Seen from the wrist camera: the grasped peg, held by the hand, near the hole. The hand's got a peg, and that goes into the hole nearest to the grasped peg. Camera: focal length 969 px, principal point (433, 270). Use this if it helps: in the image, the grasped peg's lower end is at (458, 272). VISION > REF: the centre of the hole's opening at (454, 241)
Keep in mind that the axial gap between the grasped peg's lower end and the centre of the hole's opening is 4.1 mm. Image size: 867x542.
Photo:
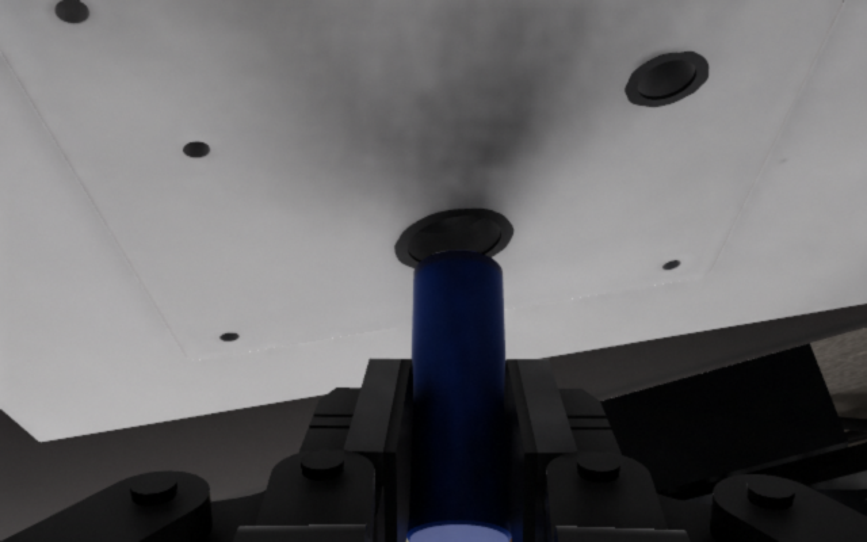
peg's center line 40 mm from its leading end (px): (458, 484)
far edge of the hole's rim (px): (459, 264)
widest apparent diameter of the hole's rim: 95 px
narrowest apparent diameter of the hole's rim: 47 px
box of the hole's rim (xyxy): [407, 215, 501, 266]
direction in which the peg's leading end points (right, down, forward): [0.01, -0.84, 0.54]
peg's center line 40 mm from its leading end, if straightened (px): (503, 486)
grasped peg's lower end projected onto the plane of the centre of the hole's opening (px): (454, 253)
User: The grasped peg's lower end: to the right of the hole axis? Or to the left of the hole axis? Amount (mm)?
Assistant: left, 0.5 mm
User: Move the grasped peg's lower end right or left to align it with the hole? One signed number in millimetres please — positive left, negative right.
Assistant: -0.5
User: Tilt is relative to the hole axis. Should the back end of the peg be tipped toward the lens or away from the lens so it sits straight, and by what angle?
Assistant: Away from the lens, 5°
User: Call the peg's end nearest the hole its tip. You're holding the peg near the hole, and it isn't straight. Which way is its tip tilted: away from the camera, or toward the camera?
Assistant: away
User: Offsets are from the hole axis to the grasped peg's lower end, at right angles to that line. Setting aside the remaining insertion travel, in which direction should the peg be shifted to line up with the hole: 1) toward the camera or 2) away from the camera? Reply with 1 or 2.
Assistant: 1
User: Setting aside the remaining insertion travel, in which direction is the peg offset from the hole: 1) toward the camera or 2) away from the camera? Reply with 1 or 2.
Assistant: 2
